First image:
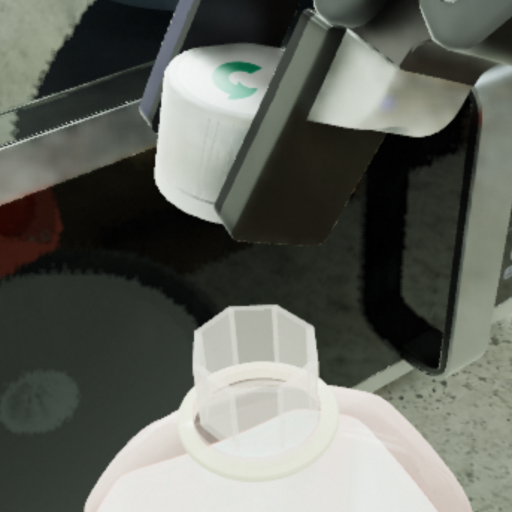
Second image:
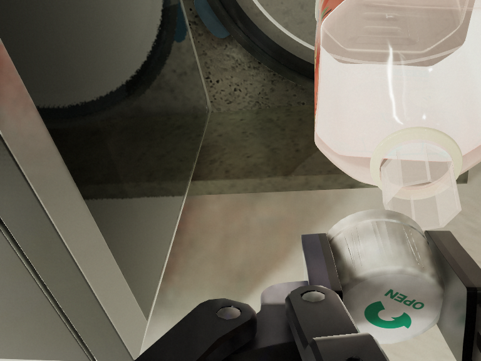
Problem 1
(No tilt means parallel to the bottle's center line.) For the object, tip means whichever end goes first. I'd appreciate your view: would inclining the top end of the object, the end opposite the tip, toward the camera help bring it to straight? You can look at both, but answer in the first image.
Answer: No
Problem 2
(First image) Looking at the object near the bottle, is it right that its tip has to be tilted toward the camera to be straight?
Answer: Yes
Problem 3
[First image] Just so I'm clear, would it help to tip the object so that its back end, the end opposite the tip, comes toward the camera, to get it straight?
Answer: No
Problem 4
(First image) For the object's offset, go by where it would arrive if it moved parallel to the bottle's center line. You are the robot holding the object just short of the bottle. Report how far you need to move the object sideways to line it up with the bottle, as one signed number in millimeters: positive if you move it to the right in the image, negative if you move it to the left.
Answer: +1 mm
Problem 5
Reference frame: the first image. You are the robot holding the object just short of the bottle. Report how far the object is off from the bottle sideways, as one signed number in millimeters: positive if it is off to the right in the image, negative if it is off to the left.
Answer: -1 mm
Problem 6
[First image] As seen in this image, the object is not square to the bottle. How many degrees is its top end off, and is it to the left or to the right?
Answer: 10 degrees, to the right
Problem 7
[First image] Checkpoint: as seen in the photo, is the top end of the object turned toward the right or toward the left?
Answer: right
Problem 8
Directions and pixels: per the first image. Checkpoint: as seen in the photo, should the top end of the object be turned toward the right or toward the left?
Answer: left
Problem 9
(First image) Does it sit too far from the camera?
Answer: Yes.
